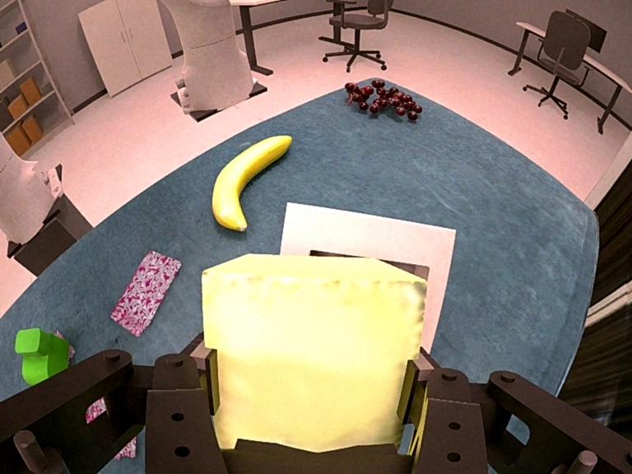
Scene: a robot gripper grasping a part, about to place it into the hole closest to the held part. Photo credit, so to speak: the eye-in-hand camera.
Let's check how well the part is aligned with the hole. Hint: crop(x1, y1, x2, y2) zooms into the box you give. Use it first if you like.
crop(120, 80, 490, 450)
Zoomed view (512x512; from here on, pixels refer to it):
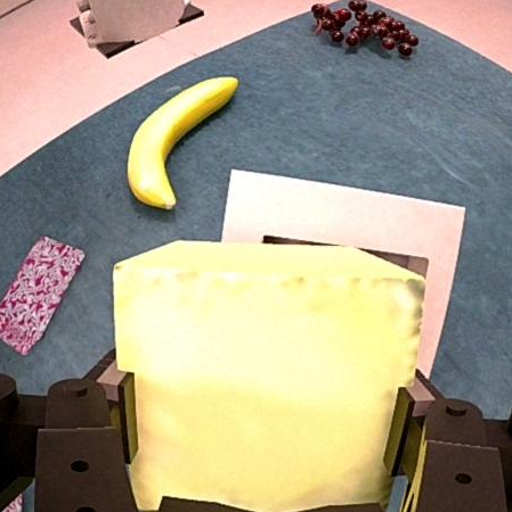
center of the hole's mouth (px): (333, 329)
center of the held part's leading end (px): (261, 330)
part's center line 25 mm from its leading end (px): (261, 352)
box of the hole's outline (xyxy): [238, 233, 429, 408]
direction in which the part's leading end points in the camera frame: [-0.03, -0.03, 1.00]
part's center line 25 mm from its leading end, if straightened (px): (257, 354)
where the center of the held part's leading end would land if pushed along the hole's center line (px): (262, 323)

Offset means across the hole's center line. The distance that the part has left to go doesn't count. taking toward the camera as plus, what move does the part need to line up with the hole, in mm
-7 mm

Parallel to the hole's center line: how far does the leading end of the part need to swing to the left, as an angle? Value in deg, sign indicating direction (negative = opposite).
-3

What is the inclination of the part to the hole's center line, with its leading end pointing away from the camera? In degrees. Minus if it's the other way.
1

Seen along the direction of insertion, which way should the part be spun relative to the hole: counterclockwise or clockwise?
It should be spun clockwise.

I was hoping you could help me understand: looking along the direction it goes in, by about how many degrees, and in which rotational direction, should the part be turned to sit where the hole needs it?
6° clockwise
